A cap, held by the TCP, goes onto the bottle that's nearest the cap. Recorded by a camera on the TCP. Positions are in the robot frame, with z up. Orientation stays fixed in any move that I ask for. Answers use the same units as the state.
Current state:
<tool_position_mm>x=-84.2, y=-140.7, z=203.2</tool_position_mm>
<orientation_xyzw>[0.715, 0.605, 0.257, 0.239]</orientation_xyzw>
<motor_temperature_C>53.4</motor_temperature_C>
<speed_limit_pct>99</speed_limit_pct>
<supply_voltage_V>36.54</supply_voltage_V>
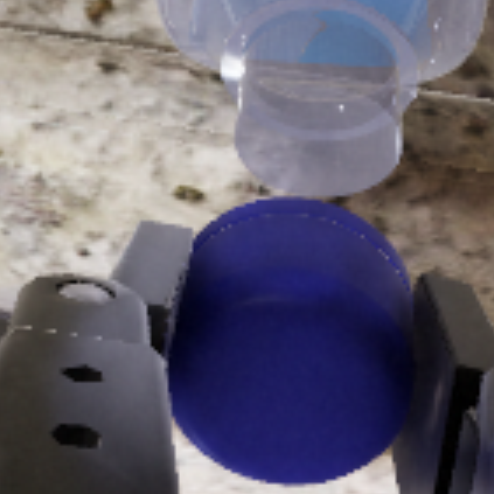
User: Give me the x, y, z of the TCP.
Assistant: x=-84.2, y=-140.7, z=203.2

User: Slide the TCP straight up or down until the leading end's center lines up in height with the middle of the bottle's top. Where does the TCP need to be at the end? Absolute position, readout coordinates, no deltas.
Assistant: x=-84.2, y=-140.7, z=175.1

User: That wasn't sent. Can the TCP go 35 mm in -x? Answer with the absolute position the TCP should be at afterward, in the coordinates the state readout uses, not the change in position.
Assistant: x=-119.2, y=-140.7, z=203.2

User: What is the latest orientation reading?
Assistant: [0.715, 0.605, 0.257, 0.239]
